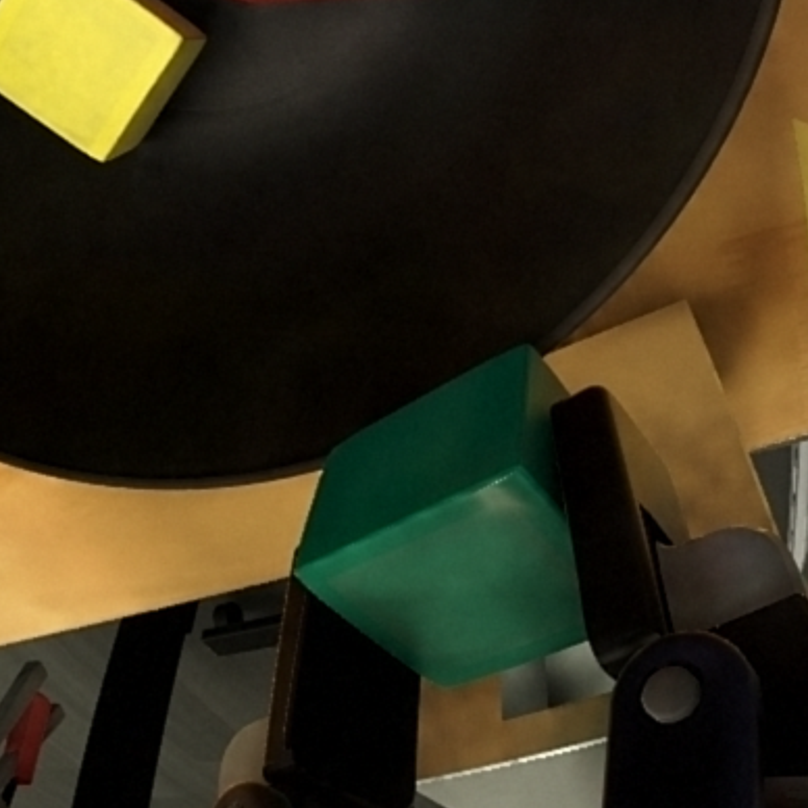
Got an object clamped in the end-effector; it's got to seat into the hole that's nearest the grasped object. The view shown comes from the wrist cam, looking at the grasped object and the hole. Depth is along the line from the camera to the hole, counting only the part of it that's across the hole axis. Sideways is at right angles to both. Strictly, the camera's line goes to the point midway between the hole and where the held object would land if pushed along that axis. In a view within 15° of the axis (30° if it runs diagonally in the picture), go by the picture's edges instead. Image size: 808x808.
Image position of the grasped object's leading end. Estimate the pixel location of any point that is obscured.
(547, 597)

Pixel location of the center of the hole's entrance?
(596, 628)

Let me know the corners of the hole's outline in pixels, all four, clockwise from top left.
(496, 601), (685, 537), (715, 659), (501, 721)

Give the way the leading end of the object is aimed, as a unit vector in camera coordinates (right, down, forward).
[0.50, 0.66, 0.56]

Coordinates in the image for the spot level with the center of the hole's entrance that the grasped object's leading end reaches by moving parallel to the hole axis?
(589, 648)

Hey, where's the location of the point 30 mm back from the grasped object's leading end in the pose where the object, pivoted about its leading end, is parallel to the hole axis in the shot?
(446, 470)

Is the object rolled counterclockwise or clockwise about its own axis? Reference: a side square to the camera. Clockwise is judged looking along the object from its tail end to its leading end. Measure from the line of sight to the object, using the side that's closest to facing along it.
clockwise

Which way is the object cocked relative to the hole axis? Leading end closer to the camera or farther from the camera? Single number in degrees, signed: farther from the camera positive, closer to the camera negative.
-6

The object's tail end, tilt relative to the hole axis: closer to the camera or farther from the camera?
farther

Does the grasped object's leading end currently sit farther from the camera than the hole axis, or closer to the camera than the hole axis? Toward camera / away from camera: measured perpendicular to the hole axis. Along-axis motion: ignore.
closer

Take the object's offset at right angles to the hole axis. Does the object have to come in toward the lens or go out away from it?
out

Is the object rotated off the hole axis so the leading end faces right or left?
right

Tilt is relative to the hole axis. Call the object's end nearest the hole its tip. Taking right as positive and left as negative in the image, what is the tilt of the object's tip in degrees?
3°

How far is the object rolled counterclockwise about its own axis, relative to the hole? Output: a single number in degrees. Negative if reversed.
0

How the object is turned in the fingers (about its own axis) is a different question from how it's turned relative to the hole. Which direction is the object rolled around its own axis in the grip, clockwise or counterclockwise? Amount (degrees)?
clockwise, 1 degree

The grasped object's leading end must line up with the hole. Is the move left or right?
right

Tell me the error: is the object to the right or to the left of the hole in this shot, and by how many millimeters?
To the left, 3.0 millimeters
